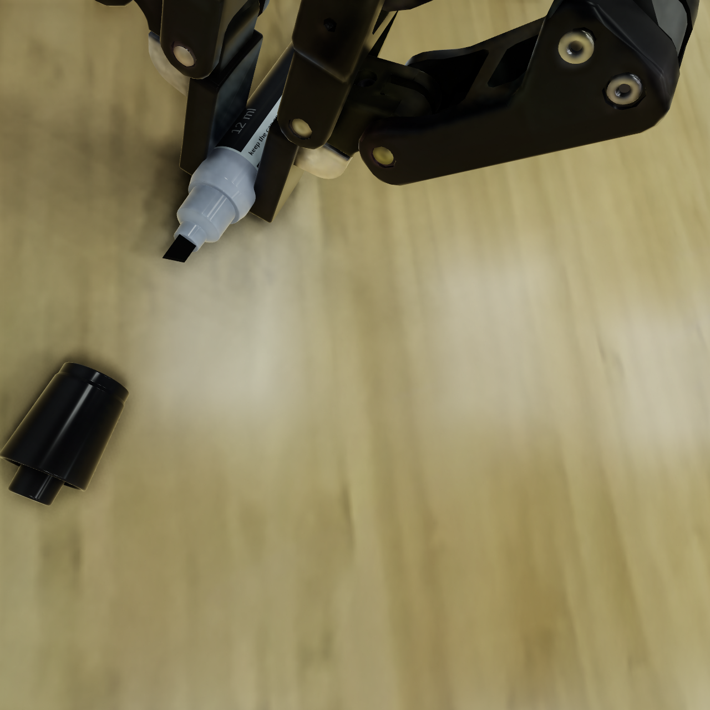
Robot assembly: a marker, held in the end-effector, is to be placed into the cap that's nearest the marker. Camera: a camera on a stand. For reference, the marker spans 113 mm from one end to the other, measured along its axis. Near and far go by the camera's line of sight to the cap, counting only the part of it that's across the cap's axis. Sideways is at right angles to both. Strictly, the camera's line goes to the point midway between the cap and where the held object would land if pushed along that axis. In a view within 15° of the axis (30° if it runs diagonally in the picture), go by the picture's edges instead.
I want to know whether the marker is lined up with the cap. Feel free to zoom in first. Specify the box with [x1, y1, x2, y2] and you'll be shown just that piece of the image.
[0, 60, 340, 400]
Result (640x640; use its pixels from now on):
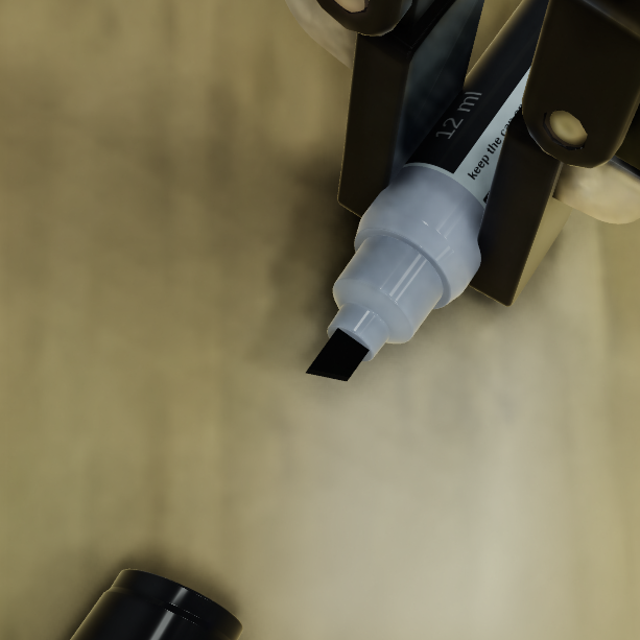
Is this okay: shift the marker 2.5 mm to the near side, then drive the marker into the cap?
No. That move goes the wrong way. Swing the marker's tail end 5° left, pivoting on its leading end. Move the marker 2.5 mm to the far side. Then slide it straight in.
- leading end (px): (316, 377)
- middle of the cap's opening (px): (183, 600)
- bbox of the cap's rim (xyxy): [130, 572, 235, 626]
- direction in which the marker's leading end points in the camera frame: [-0.39, 0.81, -0.44]
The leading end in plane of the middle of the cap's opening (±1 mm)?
no
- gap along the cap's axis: 32.6 mm
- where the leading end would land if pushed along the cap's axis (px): (190, 598)
